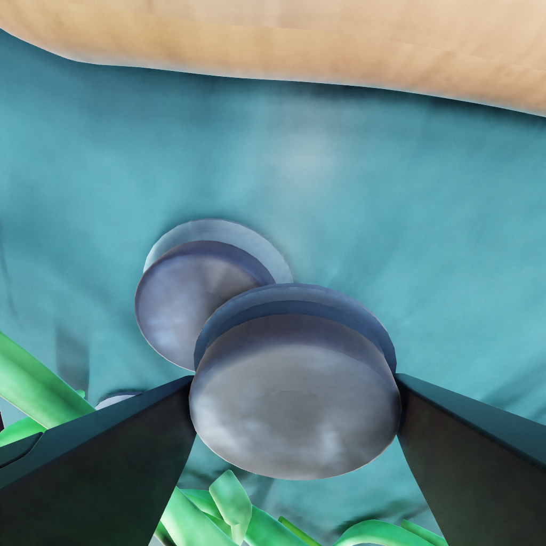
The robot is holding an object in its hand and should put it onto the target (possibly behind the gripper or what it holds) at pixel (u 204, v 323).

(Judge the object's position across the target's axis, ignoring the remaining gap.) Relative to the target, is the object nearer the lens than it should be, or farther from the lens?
Farther
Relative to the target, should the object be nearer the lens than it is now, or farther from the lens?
Nearer
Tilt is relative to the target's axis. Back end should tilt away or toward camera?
toward
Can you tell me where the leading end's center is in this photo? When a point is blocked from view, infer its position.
(292, 365)
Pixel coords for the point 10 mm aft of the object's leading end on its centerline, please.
(292, 395)
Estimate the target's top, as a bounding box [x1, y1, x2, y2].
[132, 256, 277, 377]
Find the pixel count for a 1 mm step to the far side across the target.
2.6
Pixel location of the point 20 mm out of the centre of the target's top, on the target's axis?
(182, 372)
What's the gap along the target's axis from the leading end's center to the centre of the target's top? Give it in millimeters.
8.7 mm
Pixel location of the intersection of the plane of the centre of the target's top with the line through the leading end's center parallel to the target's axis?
(292, 345)
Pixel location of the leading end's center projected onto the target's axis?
(196, 342)
